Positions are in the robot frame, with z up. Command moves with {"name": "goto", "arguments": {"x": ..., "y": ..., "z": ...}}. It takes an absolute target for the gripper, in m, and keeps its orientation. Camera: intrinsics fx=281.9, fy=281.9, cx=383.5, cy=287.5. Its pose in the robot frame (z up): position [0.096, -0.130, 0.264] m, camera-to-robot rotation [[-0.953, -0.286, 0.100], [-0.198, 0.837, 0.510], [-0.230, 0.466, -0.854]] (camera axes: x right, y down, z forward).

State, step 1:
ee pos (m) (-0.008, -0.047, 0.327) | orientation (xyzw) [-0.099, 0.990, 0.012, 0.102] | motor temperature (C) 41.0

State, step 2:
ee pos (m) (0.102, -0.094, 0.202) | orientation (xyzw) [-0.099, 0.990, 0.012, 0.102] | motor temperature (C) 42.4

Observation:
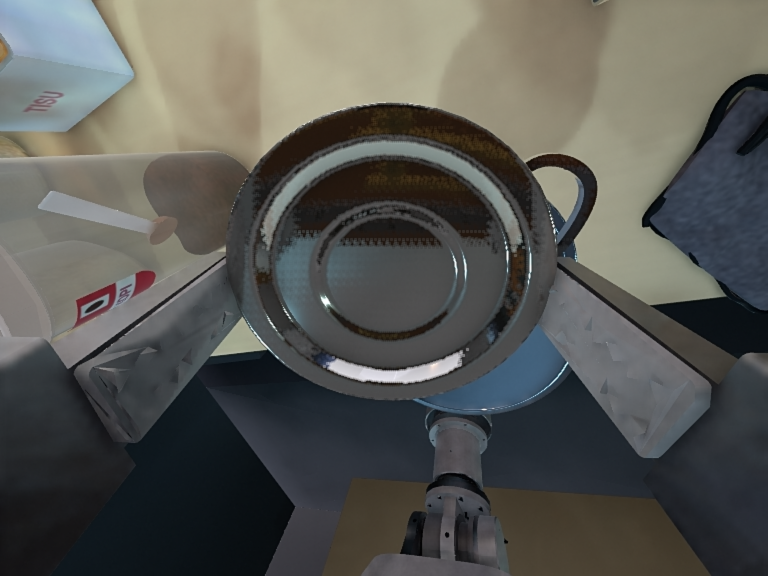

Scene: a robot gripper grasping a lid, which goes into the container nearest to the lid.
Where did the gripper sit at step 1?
(-0.008, -0.047, 0.327)
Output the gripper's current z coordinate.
0.202
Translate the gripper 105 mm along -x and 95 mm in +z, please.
{"name": "goto", "arguments": {"x": -0.003, "y": -0.094, "z": 0.297}}
